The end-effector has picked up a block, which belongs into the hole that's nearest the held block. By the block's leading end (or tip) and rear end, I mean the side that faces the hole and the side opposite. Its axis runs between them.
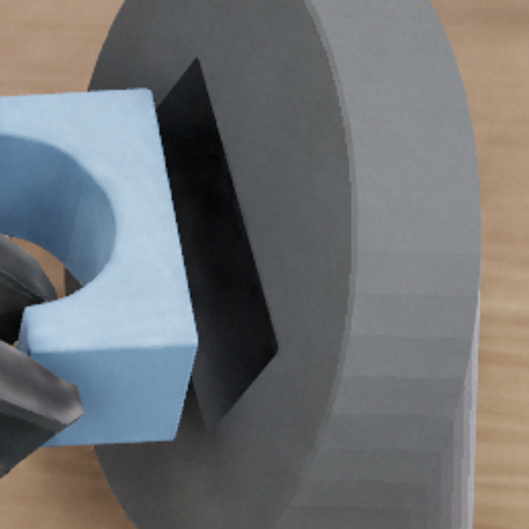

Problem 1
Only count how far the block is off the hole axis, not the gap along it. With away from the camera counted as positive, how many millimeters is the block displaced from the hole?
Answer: -2.4 mm
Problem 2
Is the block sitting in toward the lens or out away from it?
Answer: in
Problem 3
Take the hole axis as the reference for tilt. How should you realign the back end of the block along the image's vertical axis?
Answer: Tilt it up
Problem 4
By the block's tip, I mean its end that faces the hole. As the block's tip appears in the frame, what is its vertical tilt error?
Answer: Tip tilted up
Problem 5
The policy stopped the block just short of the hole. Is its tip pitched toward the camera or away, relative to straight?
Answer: Its tip is pitched toward the camera.
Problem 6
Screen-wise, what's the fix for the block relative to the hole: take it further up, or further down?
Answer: Take it further up on the screen.
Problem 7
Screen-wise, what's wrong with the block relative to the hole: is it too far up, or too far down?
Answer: It's too far down on the screen.
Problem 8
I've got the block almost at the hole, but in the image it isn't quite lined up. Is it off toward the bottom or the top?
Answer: bottom
